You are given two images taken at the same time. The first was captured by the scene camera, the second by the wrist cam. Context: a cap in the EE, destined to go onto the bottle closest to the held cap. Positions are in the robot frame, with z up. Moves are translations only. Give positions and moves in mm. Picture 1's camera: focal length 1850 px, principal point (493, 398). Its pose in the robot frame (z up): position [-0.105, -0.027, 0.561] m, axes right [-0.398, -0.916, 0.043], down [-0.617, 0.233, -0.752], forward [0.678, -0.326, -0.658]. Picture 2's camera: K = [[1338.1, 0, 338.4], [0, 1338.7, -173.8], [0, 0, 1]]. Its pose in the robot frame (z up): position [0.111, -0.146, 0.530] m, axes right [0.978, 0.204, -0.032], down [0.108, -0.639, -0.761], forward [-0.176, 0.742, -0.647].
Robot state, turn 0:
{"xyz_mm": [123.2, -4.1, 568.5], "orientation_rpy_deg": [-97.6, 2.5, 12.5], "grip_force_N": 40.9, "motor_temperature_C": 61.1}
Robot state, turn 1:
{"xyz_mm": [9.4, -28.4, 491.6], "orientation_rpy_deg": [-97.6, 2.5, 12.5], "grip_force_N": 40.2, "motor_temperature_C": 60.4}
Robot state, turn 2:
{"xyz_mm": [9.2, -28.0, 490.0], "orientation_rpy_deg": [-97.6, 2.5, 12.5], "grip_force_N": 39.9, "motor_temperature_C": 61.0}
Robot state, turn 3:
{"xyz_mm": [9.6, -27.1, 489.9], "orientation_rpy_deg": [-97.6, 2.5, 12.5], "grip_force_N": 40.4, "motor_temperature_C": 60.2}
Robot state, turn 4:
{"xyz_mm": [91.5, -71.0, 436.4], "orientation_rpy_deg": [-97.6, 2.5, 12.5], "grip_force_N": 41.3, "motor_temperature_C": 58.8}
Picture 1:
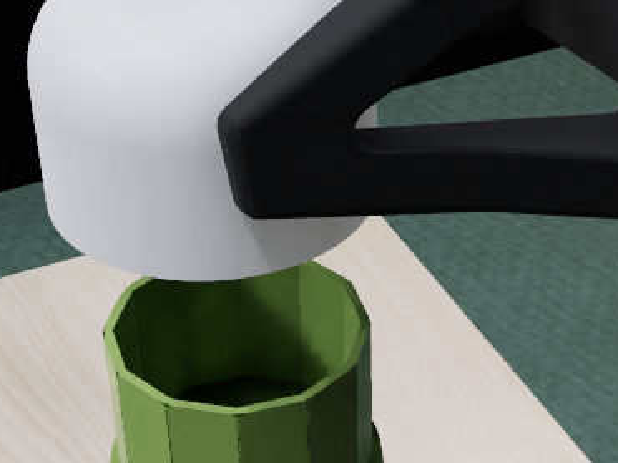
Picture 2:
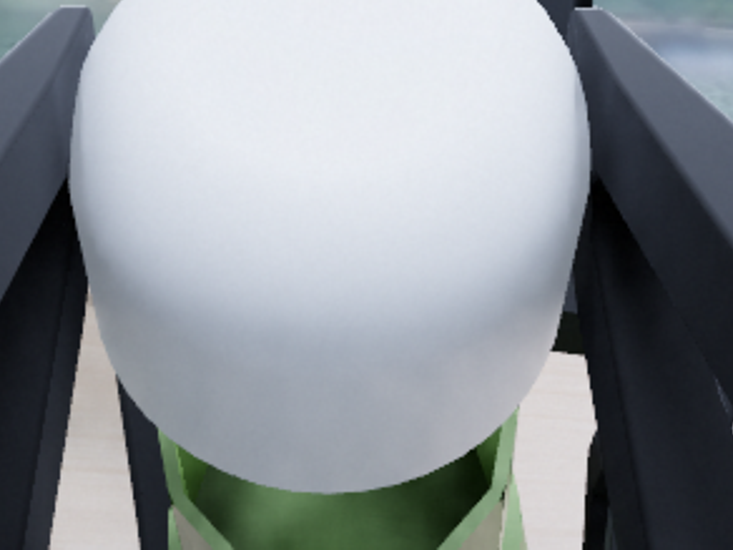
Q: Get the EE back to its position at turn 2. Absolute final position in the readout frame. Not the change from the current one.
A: [9.2, -28.0, 490.0]
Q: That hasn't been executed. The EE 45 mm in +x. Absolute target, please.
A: [136.5, -71.0, 436.4]
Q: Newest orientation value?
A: [-97.6, 2.5, 12.5]
